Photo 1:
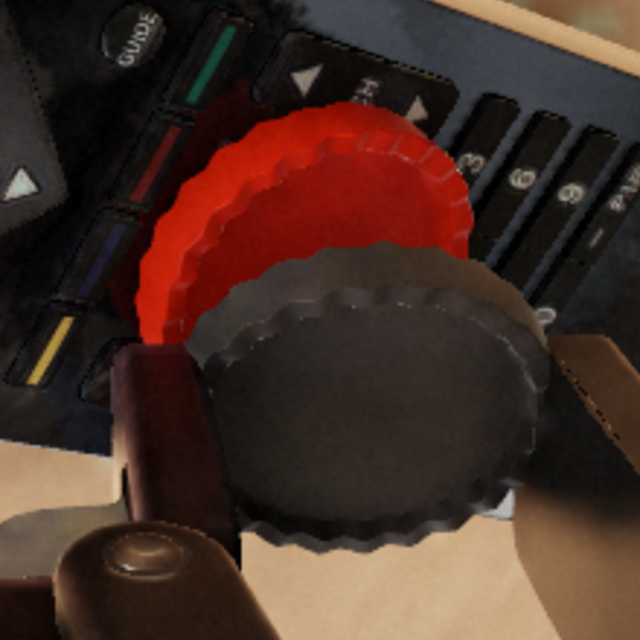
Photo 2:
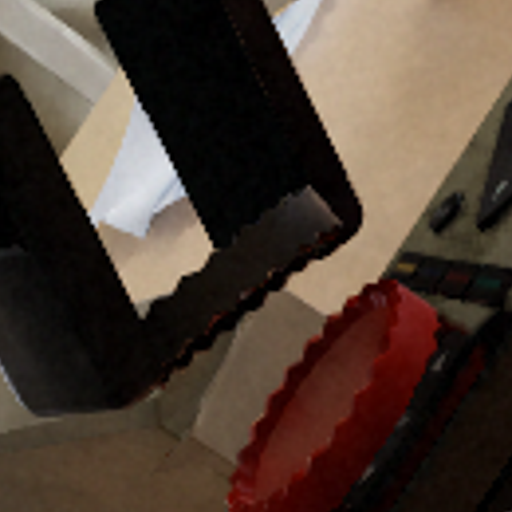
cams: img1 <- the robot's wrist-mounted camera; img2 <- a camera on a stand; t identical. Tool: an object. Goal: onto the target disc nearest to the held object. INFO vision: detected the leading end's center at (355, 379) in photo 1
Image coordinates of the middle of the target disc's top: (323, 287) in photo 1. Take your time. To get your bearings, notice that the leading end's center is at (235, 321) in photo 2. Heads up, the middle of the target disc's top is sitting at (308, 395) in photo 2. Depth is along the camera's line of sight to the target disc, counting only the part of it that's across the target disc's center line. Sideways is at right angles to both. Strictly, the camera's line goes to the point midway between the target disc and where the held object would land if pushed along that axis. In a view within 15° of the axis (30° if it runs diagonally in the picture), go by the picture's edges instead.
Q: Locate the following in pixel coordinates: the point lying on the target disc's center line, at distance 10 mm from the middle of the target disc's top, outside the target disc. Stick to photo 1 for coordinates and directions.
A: (381, 349)

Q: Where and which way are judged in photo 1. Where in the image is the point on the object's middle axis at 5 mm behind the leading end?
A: (363, 420)

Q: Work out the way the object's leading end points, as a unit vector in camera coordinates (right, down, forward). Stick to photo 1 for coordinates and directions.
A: [0.01, -0.65, 0.76]

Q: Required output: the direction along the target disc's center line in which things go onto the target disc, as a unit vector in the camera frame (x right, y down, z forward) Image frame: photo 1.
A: [-0.37, -0.55, 0.75]

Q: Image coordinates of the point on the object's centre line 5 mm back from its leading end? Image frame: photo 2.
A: (207, 287)

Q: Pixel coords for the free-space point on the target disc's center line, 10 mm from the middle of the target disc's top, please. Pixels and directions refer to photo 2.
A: (238, 348)

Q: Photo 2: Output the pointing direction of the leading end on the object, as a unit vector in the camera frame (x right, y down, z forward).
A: [0.63, 0.77, -0.02]

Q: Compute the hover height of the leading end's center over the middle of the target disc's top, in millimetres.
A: 11

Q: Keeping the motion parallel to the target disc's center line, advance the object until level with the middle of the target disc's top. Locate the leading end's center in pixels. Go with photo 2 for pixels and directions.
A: (314, 375)

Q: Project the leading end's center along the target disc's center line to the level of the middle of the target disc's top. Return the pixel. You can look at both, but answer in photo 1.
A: (289, 306)

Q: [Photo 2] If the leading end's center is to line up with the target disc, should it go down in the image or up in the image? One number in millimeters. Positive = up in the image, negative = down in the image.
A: -2

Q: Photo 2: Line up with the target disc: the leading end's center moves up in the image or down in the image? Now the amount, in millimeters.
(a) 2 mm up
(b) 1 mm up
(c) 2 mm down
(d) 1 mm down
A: c

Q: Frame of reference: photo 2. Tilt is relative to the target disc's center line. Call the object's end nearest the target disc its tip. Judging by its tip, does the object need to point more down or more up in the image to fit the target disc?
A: up

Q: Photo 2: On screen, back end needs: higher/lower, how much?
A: Lower, 16.6°

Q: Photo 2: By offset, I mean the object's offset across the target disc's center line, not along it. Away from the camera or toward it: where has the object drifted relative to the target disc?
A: Away from it

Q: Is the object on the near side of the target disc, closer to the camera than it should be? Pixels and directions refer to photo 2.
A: No

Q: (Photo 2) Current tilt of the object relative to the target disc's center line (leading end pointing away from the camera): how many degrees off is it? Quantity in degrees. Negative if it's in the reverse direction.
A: -15.9

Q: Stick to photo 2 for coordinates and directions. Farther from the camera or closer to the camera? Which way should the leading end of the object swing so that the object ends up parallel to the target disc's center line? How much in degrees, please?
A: 15.9° farther

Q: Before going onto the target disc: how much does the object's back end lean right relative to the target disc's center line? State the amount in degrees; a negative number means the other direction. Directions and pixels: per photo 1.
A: -20.6

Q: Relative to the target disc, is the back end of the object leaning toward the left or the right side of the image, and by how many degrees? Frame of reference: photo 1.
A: Toward the left side, 20.6 degrees
